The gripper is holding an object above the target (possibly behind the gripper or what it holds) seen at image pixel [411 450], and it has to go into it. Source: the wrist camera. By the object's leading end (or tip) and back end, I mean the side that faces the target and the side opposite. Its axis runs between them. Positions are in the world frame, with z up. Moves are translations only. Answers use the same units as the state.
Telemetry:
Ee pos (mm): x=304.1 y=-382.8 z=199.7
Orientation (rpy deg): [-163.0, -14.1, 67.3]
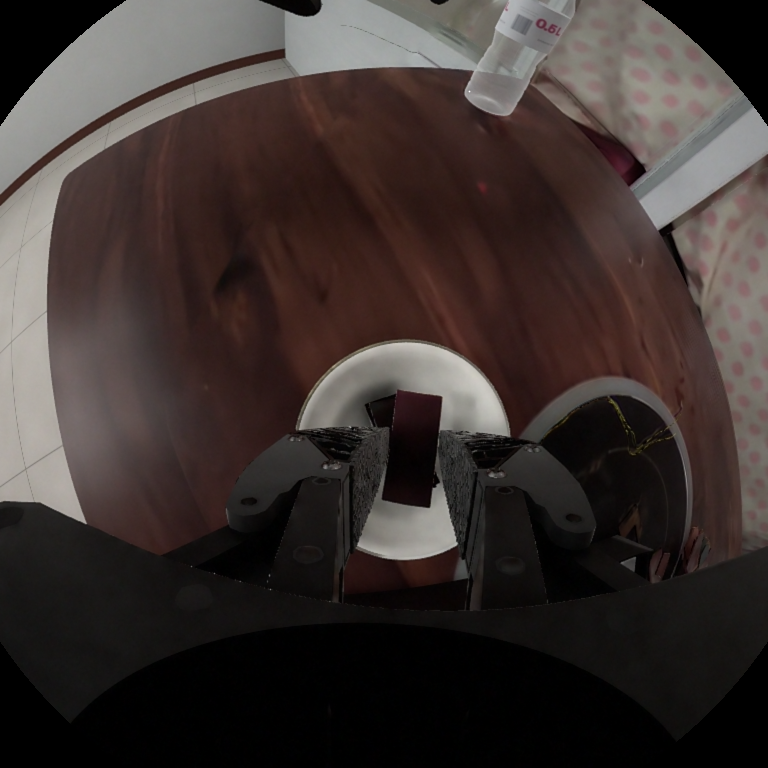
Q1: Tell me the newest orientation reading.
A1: [-163.0, -14.1, 67.3]
